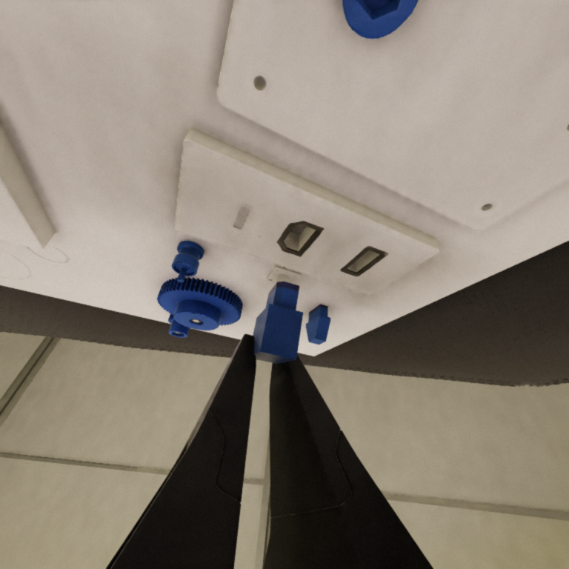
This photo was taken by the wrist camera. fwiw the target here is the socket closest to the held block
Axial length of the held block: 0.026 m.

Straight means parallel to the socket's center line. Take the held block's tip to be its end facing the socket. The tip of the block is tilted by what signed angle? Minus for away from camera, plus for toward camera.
+8°
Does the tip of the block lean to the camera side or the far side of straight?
It leans to the camera side, by 8°.
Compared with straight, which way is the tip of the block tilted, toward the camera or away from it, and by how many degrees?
Toward the camera, 8°
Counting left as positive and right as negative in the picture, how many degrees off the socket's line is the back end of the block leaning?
4°
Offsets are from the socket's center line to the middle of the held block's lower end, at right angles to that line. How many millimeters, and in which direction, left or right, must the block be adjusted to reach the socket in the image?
4.2 mm, right
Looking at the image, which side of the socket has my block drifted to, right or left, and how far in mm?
Left, 4.2 mm
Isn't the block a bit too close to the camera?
Yes
